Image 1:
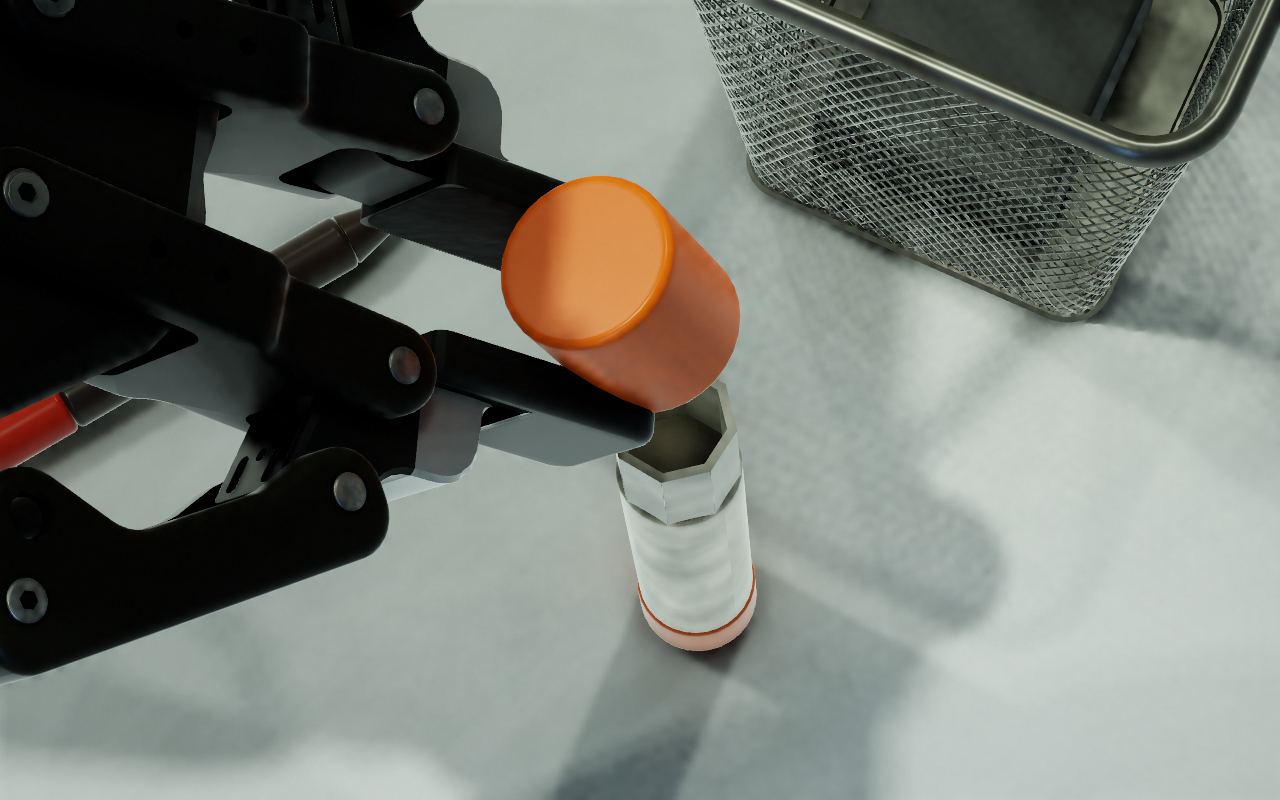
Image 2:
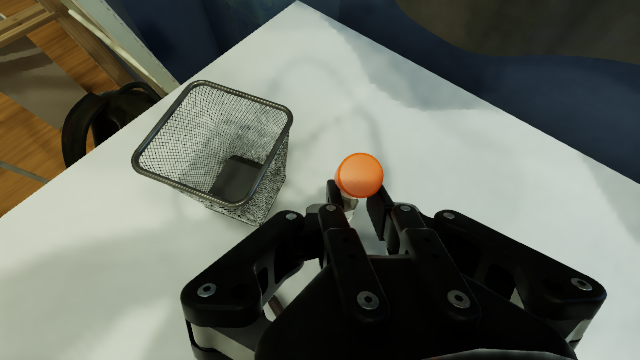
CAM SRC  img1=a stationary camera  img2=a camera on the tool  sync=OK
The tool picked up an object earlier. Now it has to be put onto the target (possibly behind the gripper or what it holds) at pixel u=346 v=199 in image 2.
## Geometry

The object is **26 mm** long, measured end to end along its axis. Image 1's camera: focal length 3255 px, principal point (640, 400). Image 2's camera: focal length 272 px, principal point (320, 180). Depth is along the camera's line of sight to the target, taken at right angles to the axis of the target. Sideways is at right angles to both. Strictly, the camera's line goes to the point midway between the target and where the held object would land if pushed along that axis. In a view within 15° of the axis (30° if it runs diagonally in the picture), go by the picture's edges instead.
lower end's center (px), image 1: (659, 331)
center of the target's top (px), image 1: (672, 421)
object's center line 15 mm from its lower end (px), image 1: (617, 291)
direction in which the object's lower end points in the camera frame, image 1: [0.38, 0.33, 0.87]
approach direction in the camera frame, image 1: [0.05, 0.33, 0.94]
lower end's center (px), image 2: (353, 179)
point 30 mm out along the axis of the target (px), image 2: (351, 184)
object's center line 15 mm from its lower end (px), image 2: (357, 177)
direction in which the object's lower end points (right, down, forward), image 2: [-0.03, 0.08, 1.00]
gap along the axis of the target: 38.1 mm
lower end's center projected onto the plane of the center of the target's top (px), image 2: (346, 200)
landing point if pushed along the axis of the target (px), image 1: (670, 422)
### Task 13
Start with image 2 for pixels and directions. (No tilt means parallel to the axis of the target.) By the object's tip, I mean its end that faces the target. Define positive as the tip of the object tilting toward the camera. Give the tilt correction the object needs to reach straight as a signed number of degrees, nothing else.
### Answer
18
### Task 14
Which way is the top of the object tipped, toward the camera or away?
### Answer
toward
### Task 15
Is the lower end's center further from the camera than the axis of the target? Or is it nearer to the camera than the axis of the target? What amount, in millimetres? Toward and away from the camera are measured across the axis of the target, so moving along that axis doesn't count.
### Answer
0.2 mm nearer
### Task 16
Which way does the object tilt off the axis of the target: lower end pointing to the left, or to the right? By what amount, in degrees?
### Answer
7° left
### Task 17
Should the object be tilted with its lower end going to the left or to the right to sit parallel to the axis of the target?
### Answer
right
